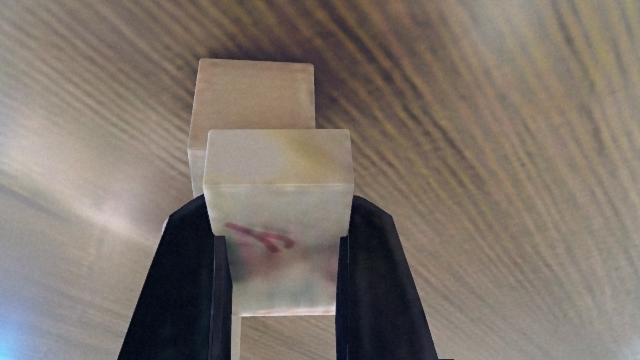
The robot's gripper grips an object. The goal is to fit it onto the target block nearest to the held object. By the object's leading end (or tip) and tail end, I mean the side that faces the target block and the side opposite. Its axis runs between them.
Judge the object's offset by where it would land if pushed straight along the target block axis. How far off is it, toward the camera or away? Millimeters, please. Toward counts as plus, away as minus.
-5.3 mm
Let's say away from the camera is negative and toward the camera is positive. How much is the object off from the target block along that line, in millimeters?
-5.3 mm
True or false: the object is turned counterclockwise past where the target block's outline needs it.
True
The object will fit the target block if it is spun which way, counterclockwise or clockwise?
clockwise
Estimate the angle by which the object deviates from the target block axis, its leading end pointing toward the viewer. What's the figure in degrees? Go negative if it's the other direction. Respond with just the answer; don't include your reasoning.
-1
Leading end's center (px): (282, 209)
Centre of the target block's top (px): (251, 188)
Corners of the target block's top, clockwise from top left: (185, 148), (317, 153), (306, 221), (195, 218)
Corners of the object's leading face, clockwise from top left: (208, 127), (349, 127), (334, 266), (233, 267)
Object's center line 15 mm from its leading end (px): (282, 263)
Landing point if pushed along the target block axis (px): (282, 201)
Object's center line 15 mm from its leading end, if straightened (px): (281, 263)
